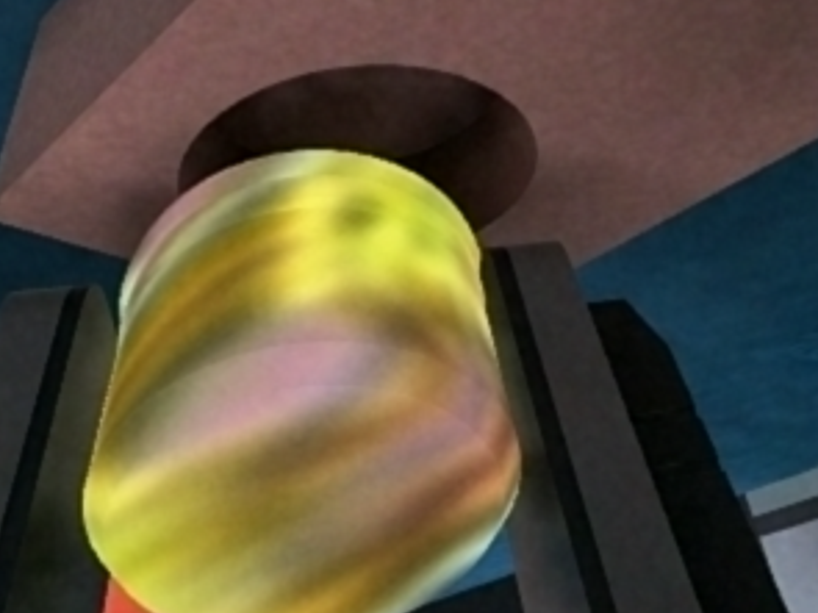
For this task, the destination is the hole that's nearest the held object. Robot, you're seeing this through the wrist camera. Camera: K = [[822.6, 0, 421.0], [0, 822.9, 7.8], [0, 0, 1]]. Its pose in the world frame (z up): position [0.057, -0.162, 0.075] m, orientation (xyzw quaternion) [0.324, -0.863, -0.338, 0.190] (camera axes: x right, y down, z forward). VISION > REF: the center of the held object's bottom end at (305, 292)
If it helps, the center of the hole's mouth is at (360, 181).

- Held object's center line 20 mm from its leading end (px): (305, 480)
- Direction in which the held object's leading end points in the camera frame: [-0.13, -0.41, 0.90]
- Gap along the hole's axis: 0.0089 m
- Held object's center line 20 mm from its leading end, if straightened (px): (308, 522)
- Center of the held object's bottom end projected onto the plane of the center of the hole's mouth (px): (305, 213)

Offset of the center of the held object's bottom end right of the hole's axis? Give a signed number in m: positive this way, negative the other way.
-0.0059

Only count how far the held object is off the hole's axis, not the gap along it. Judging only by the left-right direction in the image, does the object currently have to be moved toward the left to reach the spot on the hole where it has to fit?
No

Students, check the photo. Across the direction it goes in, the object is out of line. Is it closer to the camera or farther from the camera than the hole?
Farther

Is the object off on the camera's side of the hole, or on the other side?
the other side

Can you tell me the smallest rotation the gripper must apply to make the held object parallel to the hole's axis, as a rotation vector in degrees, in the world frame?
[-16, -13, 0]

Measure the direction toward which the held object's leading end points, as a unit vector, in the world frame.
[-0.22, 0.27, -0.94]

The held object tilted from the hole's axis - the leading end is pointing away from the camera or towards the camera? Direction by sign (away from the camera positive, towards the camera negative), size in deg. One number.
20

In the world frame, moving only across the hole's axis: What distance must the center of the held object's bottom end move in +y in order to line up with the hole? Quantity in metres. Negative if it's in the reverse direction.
-0.0080

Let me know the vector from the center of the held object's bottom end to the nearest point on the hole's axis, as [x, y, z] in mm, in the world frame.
[-0.9, -8.0, 0.0]

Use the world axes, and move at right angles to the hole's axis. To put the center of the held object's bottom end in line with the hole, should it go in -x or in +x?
-x
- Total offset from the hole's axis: 0.0080 m
